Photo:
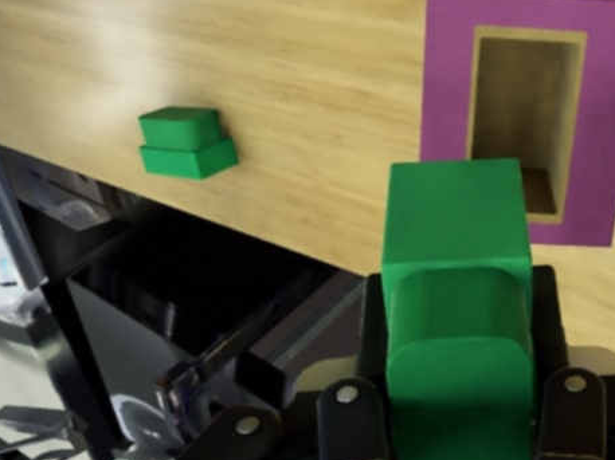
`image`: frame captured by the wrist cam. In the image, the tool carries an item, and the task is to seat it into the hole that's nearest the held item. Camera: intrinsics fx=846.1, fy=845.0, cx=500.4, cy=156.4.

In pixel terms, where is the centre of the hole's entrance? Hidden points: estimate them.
(521, 130)

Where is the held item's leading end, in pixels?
(459, 260)

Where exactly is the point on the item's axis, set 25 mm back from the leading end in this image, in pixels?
(461, 328)

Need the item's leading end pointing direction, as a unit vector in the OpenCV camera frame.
[-0.06, -0.55, 0.83]

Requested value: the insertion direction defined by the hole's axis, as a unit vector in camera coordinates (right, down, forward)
[-0.05, -0.45, 0.89]

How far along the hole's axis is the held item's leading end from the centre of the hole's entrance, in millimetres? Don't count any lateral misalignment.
70.2 mm

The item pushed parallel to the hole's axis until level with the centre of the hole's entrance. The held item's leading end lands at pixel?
(457, 143)

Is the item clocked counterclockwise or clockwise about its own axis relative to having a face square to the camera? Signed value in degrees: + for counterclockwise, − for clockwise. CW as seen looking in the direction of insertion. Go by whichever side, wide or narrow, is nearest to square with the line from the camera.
1

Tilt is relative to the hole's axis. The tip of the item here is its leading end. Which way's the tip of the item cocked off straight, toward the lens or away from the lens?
Toward

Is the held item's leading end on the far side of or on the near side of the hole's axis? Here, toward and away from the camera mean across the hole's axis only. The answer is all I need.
Far side

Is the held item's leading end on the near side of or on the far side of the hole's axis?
Far side

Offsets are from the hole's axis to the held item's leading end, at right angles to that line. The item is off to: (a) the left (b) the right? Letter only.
a

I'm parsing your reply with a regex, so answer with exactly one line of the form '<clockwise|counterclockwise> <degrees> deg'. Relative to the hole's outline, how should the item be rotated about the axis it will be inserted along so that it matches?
clockwise 6 deg

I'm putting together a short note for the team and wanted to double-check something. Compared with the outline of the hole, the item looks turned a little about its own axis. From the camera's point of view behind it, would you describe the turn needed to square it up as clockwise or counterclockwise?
Clockwise
